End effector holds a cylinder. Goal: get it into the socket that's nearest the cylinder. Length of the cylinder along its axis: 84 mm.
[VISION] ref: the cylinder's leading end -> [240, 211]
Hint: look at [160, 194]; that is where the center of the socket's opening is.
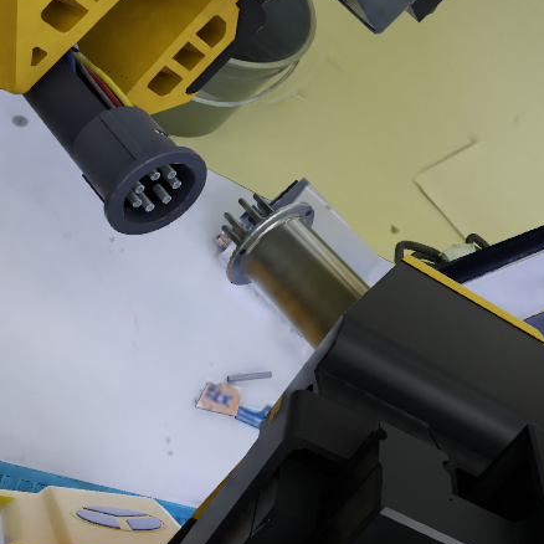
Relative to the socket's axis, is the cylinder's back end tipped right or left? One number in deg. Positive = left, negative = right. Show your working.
Leading end at [240, 211]
30 mm back along its center line: [313, 287]
If it were straight, that would be at [309, 288]
The difference has a component of 3.8 px right
At about 3.96 px/mm, that's 3.8 / 3.96 = 1.0 mm
Its back end leans asin(1.0 / 30) = 2° that way, so its leading end points left
So: -2

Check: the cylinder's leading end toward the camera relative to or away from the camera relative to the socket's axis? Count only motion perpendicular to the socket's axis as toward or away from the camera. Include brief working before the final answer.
Leading end at [240, 211], socket at [160, 194]
Gap along the axis ≈ 18.5 mm
Pushed straight in, it lands at [202, 168]
Its miss has a component of 5.6 px away from the camera
Scale that way ≈ 2.1 px/mm
Offset = 5.6 / 2.1 = 2.7 mm
So: Away

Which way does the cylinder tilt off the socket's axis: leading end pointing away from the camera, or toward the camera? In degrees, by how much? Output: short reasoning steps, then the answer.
Leading end at [240, 211]
30 mm back along its center line: [313, 287]
If it were straight, that would be at [309, 288]
The difference has a component of 2.5 px away from the camera
At about 1.44 px/mm, that's 2.5 / 1.44 = 1.7 mm
Its back end leans asin(1.7 / 30) = 3° that way, so its leading end points toward the camera
So: Toward, 3°

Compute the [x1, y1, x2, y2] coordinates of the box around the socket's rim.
[123, 164, 193, 223]

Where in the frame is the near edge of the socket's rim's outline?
[143, 177]

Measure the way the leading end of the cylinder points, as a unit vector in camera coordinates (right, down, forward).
[-0.69, -0.65, 0.31]

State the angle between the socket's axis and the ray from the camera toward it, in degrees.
55°

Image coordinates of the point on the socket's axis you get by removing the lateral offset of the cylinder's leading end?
[198, 239]

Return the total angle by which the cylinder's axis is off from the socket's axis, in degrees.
4°
